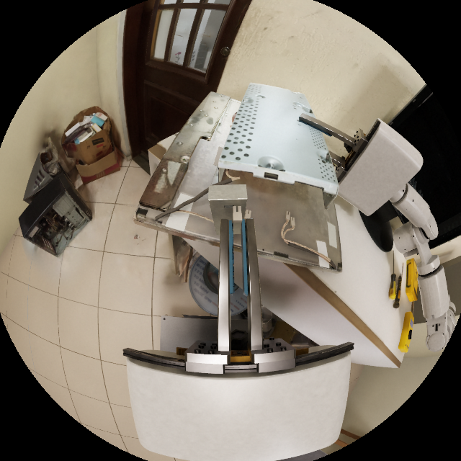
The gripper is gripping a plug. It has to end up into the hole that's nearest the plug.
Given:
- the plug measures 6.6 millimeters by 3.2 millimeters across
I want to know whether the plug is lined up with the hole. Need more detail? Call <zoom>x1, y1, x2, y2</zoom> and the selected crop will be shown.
<zoom>180, 170, 280, 270</zoom>
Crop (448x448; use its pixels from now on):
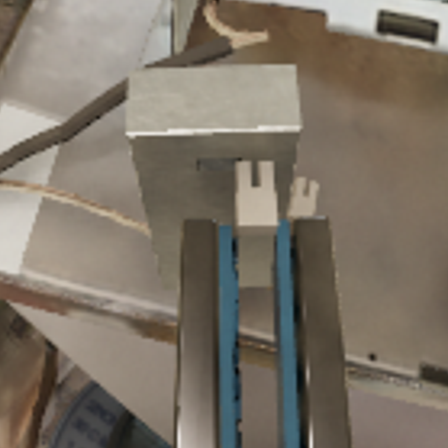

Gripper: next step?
Swing the plug's rear end 7.5° away from the camera, pivoting on its leading end. Move the plug 5.9 mm left. Then slide it straight in.

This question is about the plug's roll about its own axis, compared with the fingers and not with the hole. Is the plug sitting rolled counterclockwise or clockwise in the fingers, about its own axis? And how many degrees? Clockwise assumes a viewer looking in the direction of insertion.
Unclear from this view: probably between 22.0° clockwise and 18.0° counterclockwise. I'd look again from closer, or from another side.

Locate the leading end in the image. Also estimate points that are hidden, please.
(254, 165)

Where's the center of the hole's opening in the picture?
(219, 164)

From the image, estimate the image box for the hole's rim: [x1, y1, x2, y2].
[197, 157, 241, 171]

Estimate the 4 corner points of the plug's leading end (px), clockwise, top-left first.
(236, 160), (272, 159), (272, 171), (236, 172)

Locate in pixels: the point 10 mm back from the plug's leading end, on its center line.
(256, 214)

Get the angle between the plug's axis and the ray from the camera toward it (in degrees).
52.9

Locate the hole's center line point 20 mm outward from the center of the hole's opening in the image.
(223, 272)

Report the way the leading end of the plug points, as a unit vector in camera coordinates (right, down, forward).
[-0.02, -0.87, 0.49]

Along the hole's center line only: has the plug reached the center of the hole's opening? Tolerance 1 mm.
yes

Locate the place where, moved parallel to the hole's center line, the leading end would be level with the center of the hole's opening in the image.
(254, 162)

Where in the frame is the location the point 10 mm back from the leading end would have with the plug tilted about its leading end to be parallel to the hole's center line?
(257, 218)
